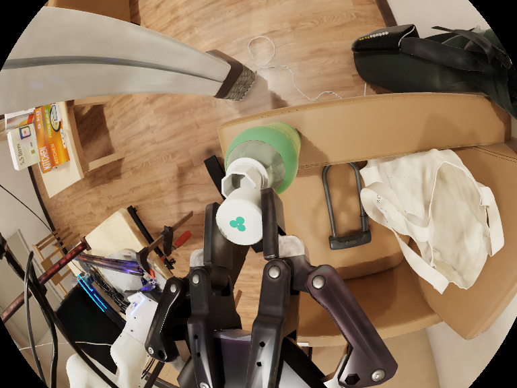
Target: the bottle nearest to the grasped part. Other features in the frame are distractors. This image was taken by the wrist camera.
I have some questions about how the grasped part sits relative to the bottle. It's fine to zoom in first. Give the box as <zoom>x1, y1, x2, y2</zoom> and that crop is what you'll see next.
<zoom>200, 130, 310, 240</zoom>
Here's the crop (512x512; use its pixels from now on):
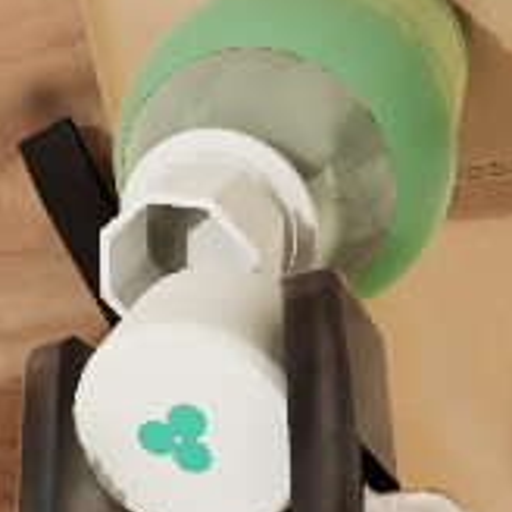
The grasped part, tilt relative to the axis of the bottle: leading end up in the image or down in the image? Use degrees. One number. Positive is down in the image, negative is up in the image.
1
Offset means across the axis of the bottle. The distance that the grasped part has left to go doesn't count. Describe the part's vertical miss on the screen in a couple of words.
Too far down
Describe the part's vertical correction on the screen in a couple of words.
Move it up
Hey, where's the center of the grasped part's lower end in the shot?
[225, 369]
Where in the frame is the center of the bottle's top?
[176, 275]
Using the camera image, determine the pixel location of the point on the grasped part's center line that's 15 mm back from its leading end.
[195, 425]
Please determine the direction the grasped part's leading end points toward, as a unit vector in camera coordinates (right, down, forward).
[0.20, -0.39, 0.90]
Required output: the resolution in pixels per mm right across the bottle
6.9
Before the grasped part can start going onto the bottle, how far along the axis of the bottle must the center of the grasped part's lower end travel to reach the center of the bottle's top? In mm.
4.6 mm
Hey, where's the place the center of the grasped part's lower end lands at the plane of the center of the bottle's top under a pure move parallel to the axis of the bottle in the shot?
[234, 354]
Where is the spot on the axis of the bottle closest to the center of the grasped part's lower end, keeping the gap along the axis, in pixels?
[165, 288]
